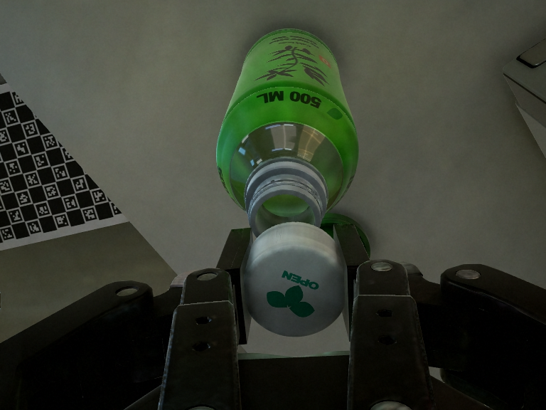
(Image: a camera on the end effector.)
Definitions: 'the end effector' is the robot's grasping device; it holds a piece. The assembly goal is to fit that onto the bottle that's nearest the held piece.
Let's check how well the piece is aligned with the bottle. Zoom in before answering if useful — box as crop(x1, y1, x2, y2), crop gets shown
crop(210, 170, 400, 360)
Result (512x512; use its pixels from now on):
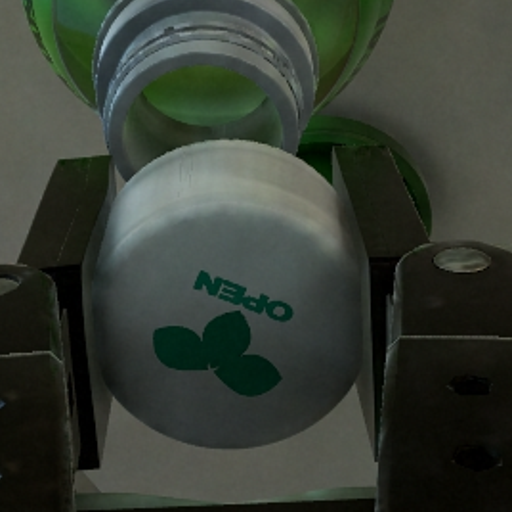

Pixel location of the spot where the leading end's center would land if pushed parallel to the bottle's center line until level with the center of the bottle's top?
(227, 138)

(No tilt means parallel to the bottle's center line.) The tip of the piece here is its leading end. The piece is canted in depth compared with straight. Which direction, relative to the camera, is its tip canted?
Away from the camera

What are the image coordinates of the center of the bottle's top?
(202, 137)

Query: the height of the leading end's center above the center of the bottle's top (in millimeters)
26.7 mm

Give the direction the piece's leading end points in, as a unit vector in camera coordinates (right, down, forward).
[0.04, -0.33, 0.94]

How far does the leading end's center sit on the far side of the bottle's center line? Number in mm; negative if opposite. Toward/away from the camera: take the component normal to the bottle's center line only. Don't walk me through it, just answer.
+0.1

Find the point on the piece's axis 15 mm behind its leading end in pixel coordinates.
(228, 321)

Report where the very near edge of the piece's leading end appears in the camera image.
(230, 135)
